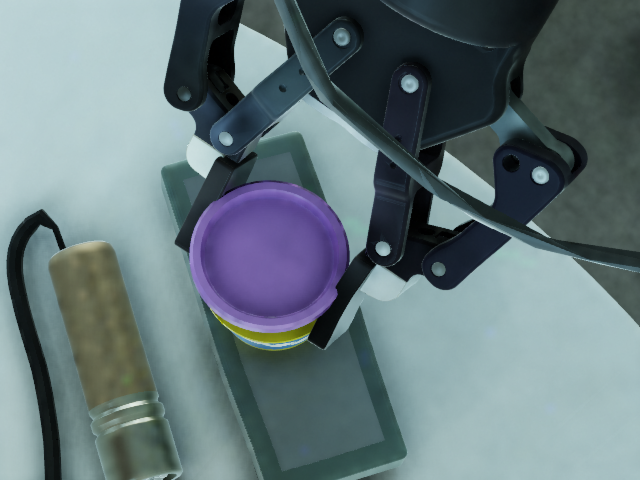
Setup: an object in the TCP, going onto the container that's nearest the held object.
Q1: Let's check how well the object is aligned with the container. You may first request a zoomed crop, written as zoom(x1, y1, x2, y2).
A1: zoom(140, 120, 410, 390)
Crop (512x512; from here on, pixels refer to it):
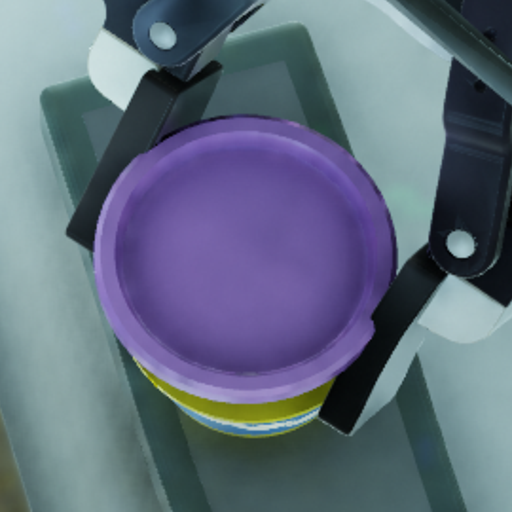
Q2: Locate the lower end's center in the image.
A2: (244, 262)
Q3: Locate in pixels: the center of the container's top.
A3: (252, 289)
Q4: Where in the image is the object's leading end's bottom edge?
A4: (244, 408)
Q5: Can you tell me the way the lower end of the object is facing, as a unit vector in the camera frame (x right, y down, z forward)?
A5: [-0.07, 0.31, 0.95]
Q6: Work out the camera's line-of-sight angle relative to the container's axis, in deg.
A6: 13 degrees
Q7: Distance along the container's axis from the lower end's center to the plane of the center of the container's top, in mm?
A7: Hard to tell from nearly end-on: probably 1 to 84 mm. A look from the side would settle it.
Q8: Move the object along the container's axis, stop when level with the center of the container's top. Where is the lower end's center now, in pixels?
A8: (245, 289)
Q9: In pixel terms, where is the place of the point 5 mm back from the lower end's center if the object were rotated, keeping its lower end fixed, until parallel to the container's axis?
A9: (244, 255)
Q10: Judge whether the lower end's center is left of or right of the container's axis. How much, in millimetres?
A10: Left, 1.3 mm
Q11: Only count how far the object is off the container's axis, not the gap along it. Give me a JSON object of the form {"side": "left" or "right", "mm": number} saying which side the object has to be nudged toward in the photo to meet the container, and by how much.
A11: {"side": "right", "mm": 1.3}
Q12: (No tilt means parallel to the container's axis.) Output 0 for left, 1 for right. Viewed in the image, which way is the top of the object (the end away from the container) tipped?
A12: 1
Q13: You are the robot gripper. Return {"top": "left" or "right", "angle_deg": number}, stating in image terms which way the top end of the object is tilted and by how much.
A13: {"top": "right", "angle_deg": 3}
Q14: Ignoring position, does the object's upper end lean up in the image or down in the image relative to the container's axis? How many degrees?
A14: Up, 4 degrees
